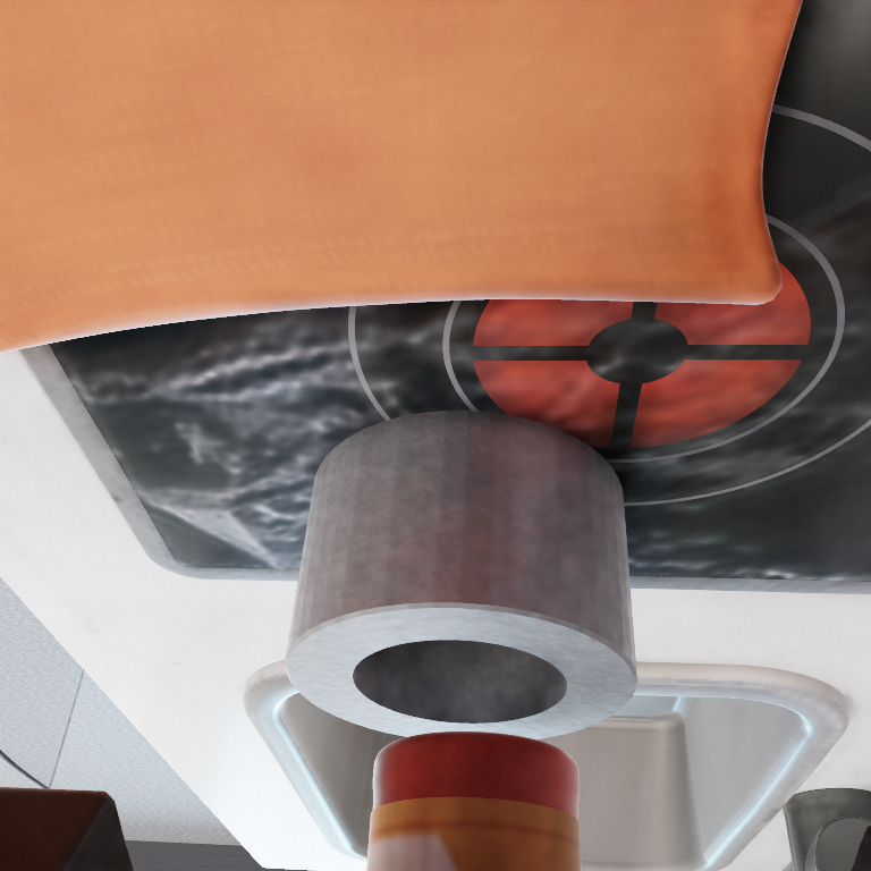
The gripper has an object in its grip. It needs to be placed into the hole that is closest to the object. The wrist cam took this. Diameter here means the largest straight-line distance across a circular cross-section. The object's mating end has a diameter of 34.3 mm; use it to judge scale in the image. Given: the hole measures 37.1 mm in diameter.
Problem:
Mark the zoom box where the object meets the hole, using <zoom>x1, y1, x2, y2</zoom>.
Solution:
<zoom>250, 411, 710, 871</zoom>
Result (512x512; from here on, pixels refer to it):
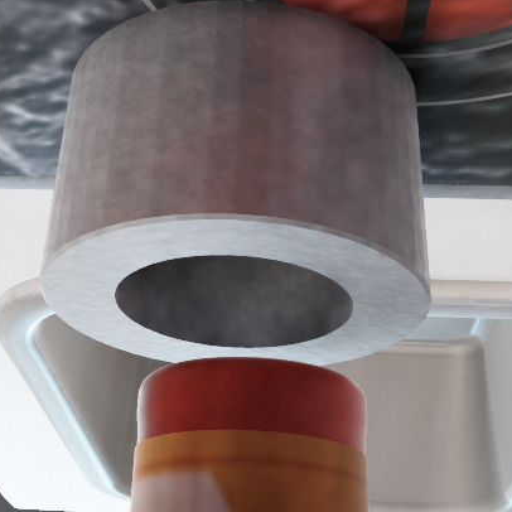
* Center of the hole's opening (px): [233, 305]
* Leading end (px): [252, 383]
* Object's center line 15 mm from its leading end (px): [249, 490]
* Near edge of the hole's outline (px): [234, 255]
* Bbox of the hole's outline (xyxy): [115, 255, 353, 347]
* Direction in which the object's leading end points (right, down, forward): [0.05, -0.83, 0.56]
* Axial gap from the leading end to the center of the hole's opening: 10.7 mm
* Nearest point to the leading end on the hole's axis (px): [230, 374]
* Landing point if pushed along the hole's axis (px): [254, 315]
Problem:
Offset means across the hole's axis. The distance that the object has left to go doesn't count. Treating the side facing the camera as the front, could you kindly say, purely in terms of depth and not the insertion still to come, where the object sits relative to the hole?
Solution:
Behind it
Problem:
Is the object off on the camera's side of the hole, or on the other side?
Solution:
the other side
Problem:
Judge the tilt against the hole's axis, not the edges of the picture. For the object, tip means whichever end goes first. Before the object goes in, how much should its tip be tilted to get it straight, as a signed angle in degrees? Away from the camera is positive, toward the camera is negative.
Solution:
+3°
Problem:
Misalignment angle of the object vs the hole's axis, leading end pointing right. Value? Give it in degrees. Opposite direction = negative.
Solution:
0
